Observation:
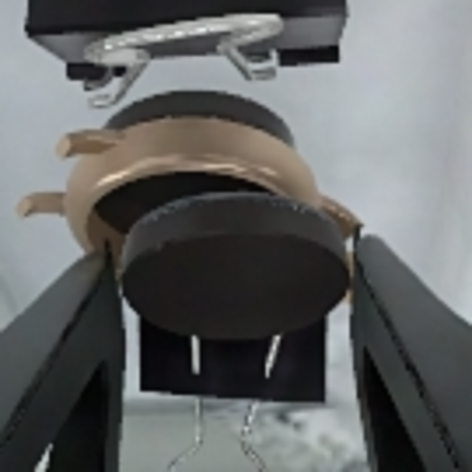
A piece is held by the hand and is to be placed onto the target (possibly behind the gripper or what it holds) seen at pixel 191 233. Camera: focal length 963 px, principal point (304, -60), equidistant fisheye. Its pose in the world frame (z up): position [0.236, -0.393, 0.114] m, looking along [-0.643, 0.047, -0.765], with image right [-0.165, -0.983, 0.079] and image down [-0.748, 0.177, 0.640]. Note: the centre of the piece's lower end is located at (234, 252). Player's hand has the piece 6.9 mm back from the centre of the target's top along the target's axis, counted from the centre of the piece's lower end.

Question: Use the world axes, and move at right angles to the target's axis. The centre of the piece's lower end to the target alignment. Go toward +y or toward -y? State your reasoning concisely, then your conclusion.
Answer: Move to the right ≈ -6.6 mm, along [-0.23, -0.97, 0.00]
Move further from the camera ≈ 5.1 mm, along [-0.97, 0.23, 0.00]
y: -6.6 × -0.97 + 5.1 × 0.23 = 7.6 mm
Answer: +y
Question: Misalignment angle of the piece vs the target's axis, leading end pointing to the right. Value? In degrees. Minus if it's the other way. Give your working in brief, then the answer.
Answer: Leading end at (234, 252)
10 mm back along its center line: (236, 309)
If it were straight, that would be at (236, 309)
The difference has a component of 0.3 px to the left
At about 6.8 px/mm, that's 0.3 / 6.8 = 0.0 mm
Its back end leans asin(0.0 / 10) = 0° that way
Answer: 0
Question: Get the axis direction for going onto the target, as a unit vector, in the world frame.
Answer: [0.00, 0.00, -1.00]
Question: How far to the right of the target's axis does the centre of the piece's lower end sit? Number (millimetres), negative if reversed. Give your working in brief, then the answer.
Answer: Leading end at (234, 252), target at (191, 233)
Gap along the axis ≈ 6.9 mm
Pushed straight on, it lands at (232, 215)
Its miss has a component of 41.6 px to the right
Scale that way ≈ 6.27 px/mm
Offset = 41.6 / 6.27 = 6.6 mm
Answer: +6.6
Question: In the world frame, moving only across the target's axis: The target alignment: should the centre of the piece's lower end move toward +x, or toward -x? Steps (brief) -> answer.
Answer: Move to the right ≈ -6.6 mm, along [-0.23, -0.97, 0.00]
Move further from the camera ≈ 5.1 mm, along [-0.97, 0.23, 0.00]
x: -6.6 × -0.23 + 5.1 × -0.97 = -3.4 mm
Answer: -x
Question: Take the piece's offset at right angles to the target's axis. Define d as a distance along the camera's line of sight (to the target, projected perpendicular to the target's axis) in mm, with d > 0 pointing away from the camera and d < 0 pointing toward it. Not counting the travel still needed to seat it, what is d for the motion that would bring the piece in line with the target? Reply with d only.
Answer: 5.1
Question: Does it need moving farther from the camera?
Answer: Yes.
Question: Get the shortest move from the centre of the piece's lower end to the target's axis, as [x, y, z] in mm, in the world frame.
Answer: [-3.5, 7.6, 0.0]
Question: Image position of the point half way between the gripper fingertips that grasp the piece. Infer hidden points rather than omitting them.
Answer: (233, 275)
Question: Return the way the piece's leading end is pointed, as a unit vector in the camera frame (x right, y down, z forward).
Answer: [-0.07, -0.65, 0.76]
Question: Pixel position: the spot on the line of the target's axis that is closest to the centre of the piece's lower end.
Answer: (192, 269)
